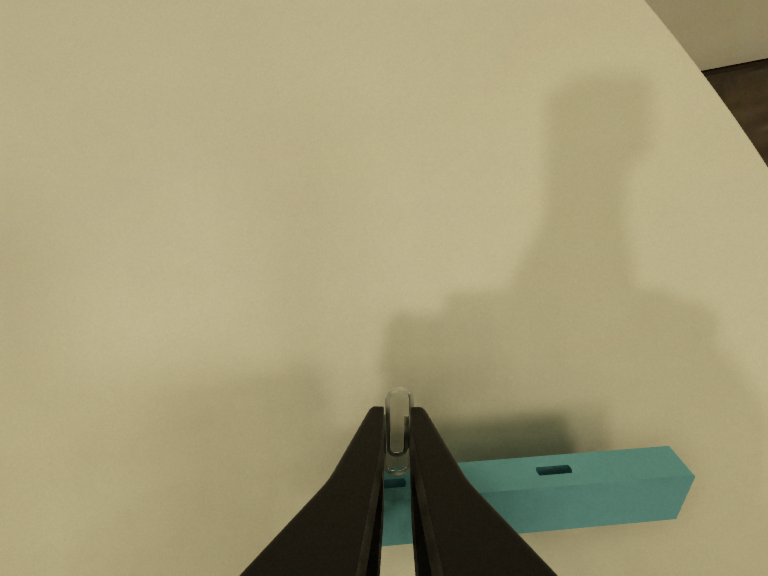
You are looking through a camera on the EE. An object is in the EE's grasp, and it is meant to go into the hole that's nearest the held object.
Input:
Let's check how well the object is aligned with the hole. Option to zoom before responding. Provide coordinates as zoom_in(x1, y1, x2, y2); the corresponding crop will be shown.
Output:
zoom_in(330, 370, 470, 510)
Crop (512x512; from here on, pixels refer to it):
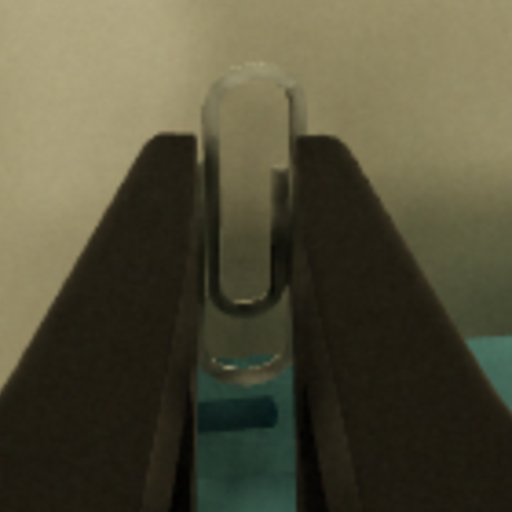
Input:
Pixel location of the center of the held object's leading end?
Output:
(246, 383)
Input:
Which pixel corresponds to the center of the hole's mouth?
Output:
(210, 416)
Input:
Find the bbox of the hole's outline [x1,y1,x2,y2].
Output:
[142, 396, 278, 437]
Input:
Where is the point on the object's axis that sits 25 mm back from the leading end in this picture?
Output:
(246, 115)
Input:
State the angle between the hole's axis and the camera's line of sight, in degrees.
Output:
39°
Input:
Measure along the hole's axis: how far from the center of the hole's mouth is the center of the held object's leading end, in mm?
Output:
0.8 mm
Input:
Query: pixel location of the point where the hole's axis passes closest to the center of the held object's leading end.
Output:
(210, 408)
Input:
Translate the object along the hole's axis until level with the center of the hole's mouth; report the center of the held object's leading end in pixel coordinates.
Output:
(246, 391)
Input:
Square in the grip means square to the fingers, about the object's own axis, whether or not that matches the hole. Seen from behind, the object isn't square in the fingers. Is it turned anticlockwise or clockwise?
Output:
anticlockwise
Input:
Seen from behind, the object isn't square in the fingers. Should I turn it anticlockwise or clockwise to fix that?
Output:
clockwise
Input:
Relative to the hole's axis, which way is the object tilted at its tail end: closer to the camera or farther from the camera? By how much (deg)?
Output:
Farther, 1°
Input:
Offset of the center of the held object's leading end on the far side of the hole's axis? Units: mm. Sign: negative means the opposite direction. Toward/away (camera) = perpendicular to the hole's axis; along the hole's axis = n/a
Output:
2.2
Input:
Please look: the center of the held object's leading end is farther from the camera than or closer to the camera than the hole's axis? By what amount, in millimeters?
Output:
Farther, 2.2 mm
